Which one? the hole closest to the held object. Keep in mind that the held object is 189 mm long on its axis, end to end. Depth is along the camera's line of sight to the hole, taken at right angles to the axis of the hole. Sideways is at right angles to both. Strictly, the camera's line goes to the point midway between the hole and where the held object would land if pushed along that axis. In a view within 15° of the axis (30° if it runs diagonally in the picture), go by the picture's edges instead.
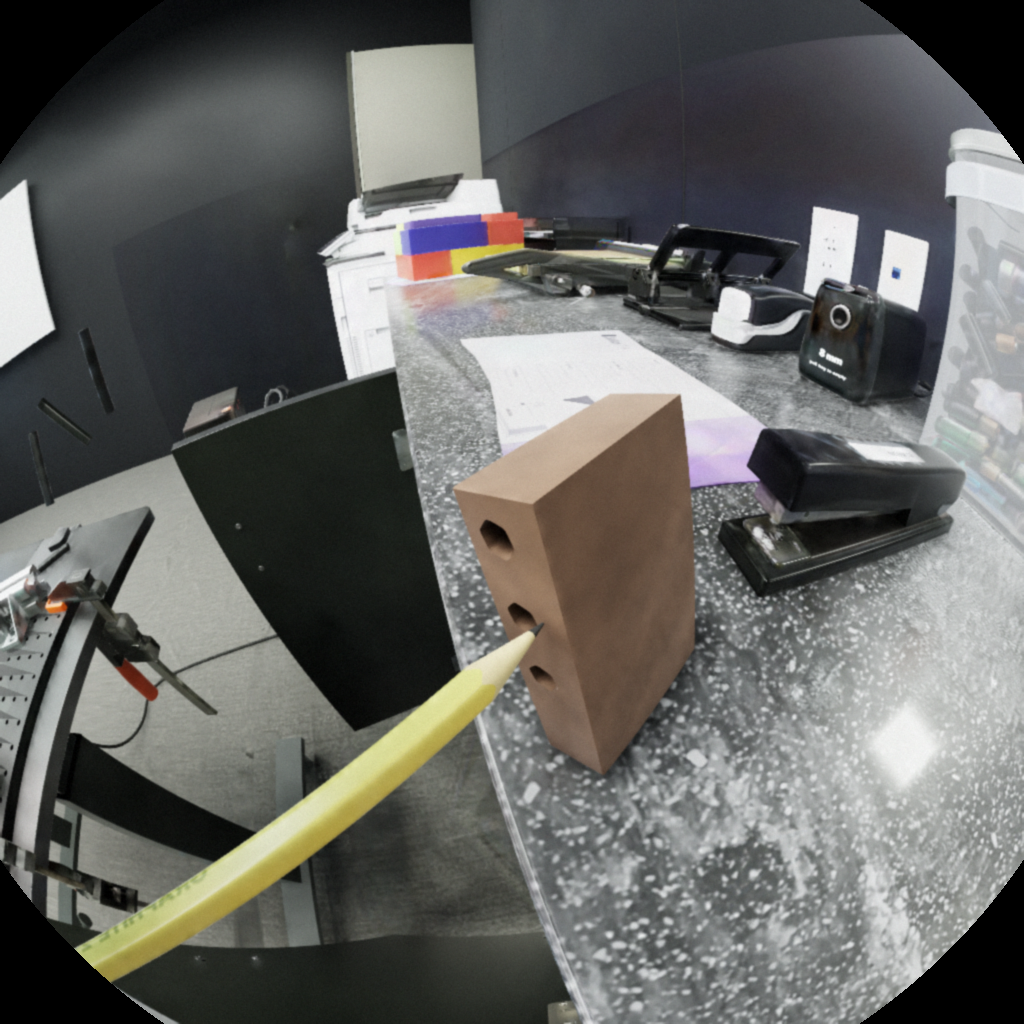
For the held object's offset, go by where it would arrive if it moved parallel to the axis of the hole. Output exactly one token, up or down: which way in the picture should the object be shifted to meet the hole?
up
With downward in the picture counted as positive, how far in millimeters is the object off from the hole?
+3.1 mm
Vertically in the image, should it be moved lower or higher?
Higher
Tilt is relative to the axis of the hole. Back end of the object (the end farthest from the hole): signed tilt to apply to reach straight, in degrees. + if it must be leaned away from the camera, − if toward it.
5°
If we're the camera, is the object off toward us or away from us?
toward us
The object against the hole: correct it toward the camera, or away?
away
